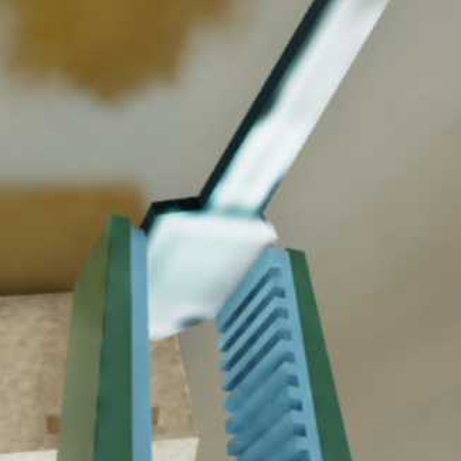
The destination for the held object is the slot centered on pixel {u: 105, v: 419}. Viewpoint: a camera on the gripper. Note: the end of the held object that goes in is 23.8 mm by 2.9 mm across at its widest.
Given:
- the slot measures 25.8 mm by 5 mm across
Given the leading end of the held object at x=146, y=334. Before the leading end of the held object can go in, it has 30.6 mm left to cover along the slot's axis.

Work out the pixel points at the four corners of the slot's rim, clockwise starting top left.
x=46, y=414, x=160, y=405, x=163, y=424, x=47, y=434
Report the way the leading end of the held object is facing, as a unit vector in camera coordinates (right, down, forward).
[-0.31, 0.68, 0.66]
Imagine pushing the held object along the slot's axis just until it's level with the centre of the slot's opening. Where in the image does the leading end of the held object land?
x=135, y=423
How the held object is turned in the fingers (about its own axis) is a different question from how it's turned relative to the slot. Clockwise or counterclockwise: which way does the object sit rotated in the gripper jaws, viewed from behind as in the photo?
Counterclockwise
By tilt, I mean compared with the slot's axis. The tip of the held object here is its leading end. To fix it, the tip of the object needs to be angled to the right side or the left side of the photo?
It needs to be angled to the right side.
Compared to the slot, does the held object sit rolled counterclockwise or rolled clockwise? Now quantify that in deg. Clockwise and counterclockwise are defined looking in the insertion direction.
3° counterclockwise
